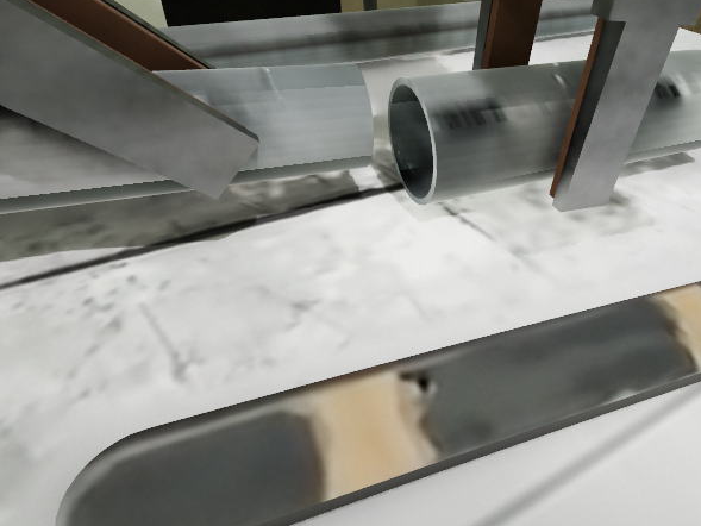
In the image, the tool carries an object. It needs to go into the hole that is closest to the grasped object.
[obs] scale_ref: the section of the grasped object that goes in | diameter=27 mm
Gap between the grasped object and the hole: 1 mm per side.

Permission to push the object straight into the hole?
No. Swing the object's rear end 3.5 degrees toward the bottom of the picture, pivoting on its leading end. Move the object 8.8 mm toward the bottom of the picture and 10.3 mm nearer to the camera. Then guide it straight in.
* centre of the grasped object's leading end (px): x=358, y=116
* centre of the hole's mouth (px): x=411, y=143
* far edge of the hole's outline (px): x=393, y=144
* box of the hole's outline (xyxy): [391, 84, 435, 198]
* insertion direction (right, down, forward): [0.89, -0.24, 0.39]
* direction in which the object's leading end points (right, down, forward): [0.89, -0.18, 0.41]

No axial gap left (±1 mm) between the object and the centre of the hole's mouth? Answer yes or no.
no
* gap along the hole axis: 9.9 mm
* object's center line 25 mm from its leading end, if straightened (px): x=260, y=131
